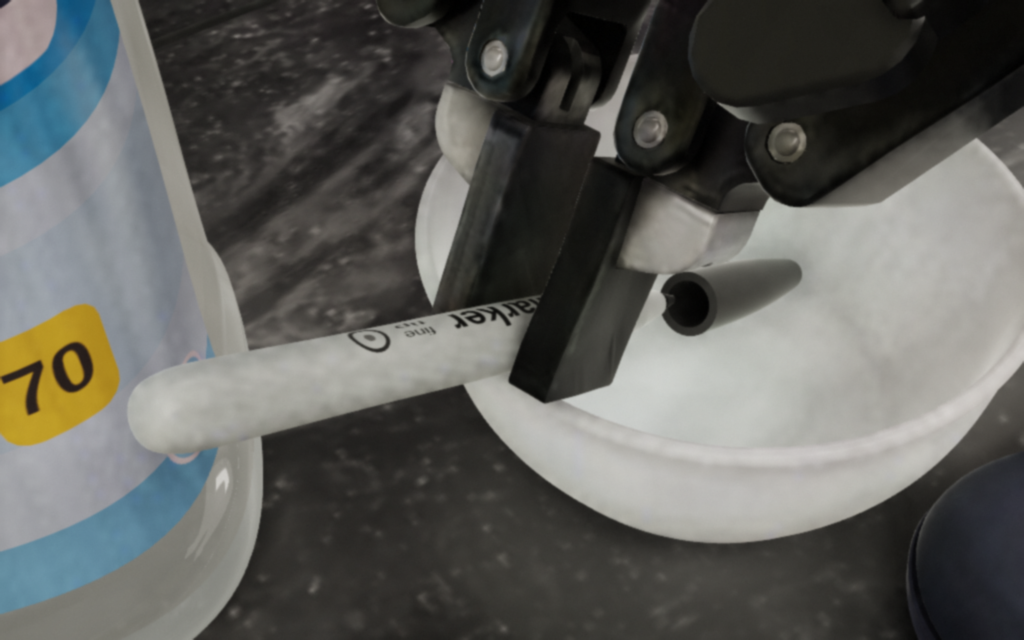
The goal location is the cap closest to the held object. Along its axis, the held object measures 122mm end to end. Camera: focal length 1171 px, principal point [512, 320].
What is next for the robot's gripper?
Move the held object 1.7 mm down in the image and 1.5 mm away from the camera. Then guide it straight in.
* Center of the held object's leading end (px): [673, 299]
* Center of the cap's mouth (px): [687, 304]
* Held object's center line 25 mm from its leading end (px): [605, 314]
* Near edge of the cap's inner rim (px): [708, 298]
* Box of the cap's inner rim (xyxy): [667, 280, 709, 327]
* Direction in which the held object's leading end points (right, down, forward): [0.59, -0.12, 0.80]
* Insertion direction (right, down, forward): [0.60, -0.15, 0.79]

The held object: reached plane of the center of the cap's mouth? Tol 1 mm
No
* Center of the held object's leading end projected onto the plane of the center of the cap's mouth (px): [691, 293]
